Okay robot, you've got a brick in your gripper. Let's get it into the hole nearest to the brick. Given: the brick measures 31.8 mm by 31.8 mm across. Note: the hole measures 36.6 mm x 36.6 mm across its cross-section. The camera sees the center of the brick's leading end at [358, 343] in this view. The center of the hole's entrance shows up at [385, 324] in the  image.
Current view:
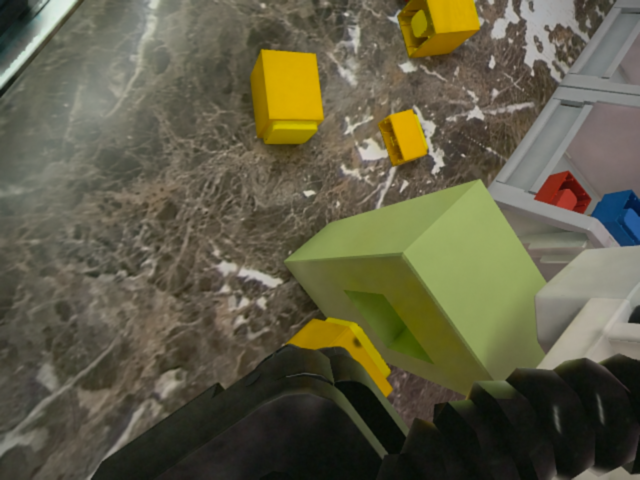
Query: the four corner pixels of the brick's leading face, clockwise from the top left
[326, 316], [357, 322], [394, 374], [358, 361]

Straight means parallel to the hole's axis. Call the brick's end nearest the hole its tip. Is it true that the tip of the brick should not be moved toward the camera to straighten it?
No

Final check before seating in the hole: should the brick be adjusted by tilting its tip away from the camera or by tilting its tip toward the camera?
It should be adjusted by tilting its tip 4.5° toward the camera.

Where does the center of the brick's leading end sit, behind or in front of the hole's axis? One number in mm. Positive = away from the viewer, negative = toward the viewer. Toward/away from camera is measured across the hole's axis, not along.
-1.3

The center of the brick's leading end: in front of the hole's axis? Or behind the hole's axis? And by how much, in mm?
In front, 1.3 mm

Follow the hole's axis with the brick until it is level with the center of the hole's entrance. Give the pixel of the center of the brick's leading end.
[382, 319]

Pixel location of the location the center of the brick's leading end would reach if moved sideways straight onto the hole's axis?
[361, 348]

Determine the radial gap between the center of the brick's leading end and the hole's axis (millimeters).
2.6 mm
